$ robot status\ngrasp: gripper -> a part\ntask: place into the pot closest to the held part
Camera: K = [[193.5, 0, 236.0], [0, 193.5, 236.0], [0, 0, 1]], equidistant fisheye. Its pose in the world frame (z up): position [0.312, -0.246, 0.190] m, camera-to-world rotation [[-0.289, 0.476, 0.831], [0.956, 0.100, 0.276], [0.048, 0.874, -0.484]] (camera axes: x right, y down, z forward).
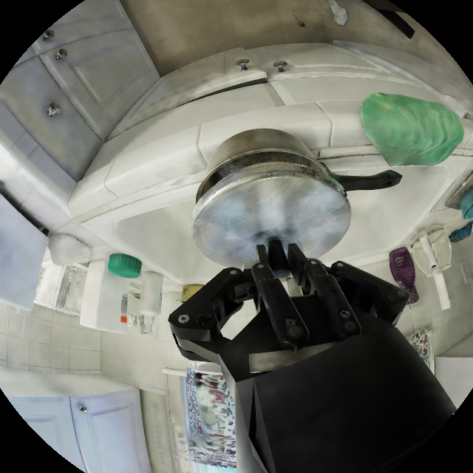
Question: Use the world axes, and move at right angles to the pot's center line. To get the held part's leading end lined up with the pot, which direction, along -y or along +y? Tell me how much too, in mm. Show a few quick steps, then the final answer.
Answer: Move right ≈ -1.9 mm, along [-0.51, 0.86, 0.00]
Move farther from the camera ≈ 12.3 mm, along [0.86, 0.51, 0.00]
y: -1.9 × 0.86 + 12.3 × 0.51 = 4.6 mm
Final answer: +y, 4.6 mm
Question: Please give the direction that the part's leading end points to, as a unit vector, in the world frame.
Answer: [0.08, 0.04, -1.00]
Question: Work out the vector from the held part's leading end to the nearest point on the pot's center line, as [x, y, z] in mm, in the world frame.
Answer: [11.5, 4.6, 0.0]
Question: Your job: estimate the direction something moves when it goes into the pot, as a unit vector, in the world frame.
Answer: [0.00, 0.00, -1.00]
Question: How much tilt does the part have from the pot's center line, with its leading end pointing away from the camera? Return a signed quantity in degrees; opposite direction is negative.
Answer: 5
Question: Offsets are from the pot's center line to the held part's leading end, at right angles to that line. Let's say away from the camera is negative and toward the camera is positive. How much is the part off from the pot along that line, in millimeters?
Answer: +12.3 mm
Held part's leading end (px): (270, 219)
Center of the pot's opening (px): (266, 206)
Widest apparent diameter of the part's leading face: 138 px
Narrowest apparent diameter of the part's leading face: 91 px
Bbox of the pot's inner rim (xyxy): [197, 151, 331, 238]
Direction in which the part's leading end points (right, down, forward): [-0.03, -0.83, 0.56]
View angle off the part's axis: 52°
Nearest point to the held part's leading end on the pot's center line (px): (269, 226)
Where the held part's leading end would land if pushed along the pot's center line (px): (267, 199)
